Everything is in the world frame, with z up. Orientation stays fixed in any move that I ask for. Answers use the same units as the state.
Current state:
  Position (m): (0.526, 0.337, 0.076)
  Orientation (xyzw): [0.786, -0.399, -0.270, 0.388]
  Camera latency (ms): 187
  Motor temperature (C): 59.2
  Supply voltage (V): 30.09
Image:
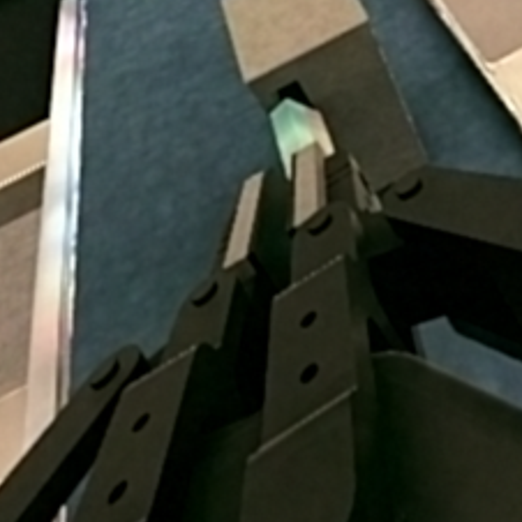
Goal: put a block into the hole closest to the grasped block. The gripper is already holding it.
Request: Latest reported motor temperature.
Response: 59.2 C
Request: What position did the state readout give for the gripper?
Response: (0.526, 0.337, 0.076)
